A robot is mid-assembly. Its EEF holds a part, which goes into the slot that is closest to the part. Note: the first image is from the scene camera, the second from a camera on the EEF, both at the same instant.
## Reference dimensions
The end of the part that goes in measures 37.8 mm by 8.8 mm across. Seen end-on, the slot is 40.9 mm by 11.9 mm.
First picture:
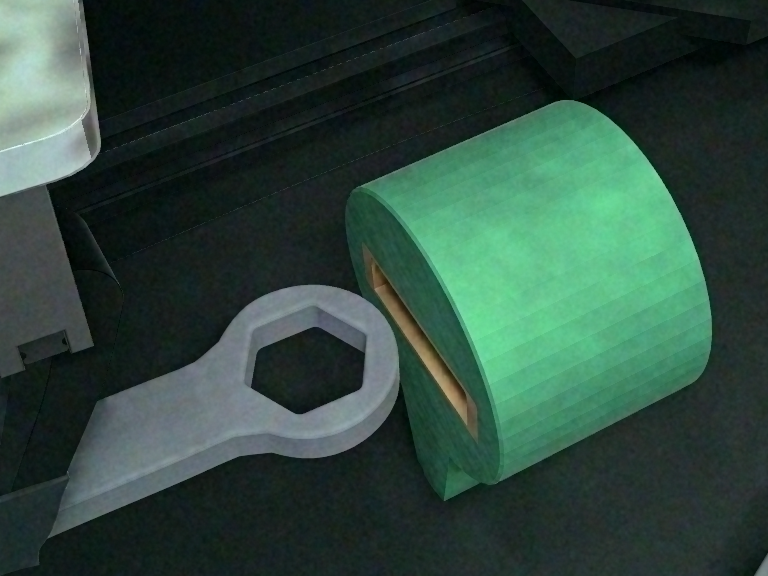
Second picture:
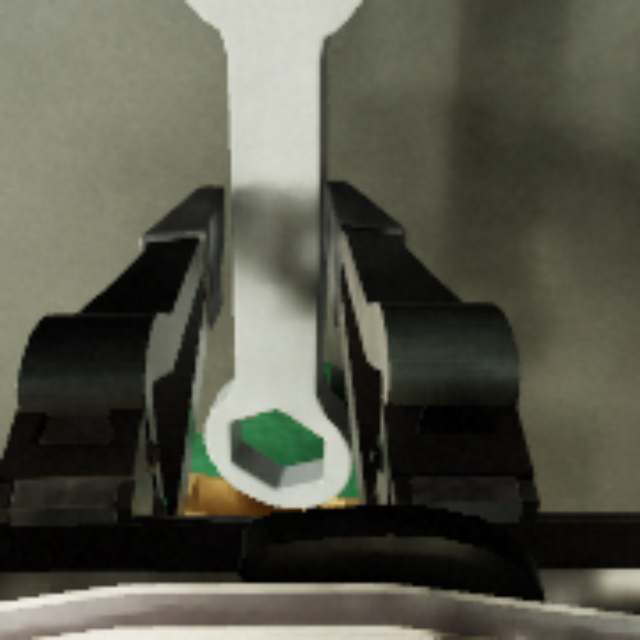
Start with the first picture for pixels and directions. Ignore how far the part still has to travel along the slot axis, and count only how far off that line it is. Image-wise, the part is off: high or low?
High
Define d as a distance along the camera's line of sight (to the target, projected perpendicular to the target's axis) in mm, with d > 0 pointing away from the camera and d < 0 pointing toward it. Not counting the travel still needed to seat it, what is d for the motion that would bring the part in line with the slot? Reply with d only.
-3
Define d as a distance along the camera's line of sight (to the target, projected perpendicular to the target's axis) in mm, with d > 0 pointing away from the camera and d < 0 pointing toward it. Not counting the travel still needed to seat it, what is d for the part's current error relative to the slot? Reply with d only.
3
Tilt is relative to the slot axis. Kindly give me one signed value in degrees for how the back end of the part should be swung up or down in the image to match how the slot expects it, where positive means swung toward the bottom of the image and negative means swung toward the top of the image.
+2°
